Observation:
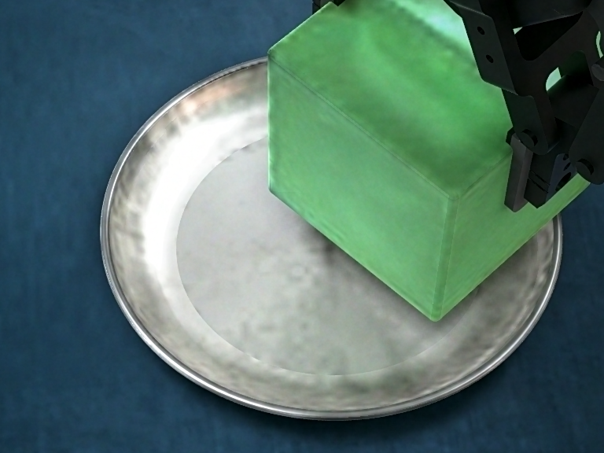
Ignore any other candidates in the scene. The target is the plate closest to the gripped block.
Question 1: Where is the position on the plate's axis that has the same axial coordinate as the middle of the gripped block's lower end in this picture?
(332, 206)
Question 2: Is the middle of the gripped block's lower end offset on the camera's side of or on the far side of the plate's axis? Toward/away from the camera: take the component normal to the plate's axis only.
far side
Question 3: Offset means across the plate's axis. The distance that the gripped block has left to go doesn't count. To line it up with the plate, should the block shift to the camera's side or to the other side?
the camera's side
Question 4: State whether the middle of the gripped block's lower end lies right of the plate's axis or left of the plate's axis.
right
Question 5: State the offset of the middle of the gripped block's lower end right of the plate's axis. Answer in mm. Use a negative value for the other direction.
28.5
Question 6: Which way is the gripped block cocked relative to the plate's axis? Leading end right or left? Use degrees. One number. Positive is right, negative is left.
-1
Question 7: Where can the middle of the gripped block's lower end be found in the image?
(429, 187)
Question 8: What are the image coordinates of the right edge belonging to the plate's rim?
(554, 235)
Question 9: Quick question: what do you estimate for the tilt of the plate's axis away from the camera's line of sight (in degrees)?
37 deg
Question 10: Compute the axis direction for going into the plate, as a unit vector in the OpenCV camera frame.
[-0.01, 0.60, 0.80]
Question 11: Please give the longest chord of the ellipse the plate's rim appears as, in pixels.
444 px
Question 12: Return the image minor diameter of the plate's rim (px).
352 px
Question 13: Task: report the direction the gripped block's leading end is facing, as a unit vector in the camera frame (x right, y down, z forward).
[-0.02, 0.49, 0.87]
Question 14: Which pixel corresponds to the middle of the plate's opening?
(331, 220)
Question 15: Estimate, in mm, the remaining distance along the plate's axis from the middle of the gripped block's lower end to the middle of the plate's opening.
7.0 mm
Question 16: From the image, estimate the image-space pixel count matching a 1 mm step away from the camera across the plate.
2.7
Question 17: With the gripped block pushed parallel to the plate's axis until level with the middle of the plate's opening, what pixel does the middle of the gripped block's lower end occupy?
(427, 201)
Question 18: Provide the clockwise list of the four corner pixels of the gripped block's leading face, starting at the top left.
(267, 189), (430, 53), (590, 185), (427, 332)
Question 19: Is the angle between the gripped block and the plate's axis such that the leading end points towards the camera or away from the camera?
away
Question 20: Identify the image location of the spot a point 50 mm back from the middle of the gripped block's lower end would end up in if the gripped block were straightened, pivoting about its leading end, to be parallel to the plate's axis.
(439, 77)
